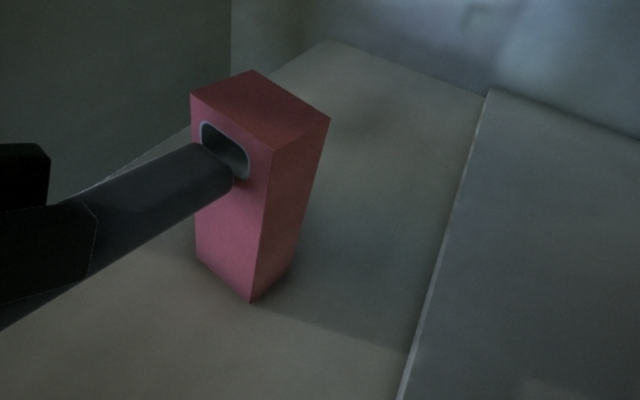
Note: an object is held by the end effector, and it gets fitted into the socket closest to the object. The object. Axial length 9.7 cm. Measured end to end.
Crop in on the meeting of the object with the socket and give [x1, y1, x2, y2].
[60, 40, 300, 280]
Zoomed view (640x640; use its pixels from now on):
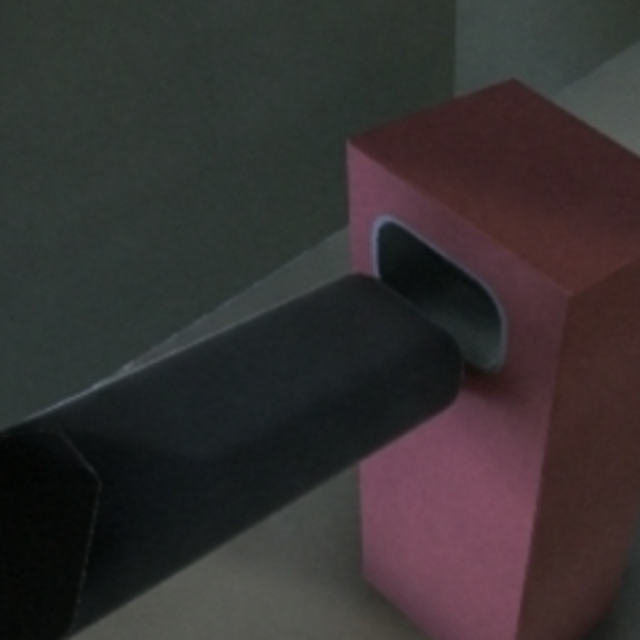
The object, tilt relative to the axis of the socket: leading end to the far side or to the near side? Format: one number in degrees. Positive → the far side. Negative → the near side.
1
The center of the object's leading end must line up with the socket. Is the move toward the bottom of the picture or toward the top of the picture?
up
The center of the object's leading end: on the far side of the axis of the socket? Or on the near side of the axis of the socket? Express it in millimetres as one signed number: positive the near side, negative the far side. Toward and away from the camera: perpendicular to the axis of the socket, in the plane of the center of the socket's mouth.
-6.7
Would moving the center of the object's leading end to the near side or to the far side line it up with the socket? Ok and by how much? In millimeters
6.7 mm to the near side
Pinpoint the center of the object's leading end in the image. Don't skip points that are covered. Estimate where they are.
(419, 329)
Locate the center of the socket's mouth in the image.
(437, 295)
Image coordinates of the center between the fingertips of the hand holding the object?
(8, 455)
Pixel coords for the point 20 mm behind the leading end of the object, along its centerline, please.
(302, 391)
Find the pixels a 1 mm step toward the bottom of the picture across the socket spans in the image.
7.3
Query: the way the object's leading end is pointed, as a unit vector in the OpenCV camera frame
[0.60, -0.47, 0.65]
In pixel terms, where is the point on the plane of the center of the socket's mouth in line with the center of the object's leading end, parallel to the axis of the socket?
(426, 326)
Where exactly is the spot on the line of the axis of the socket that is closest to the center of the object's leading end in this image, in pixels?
(430, 299)
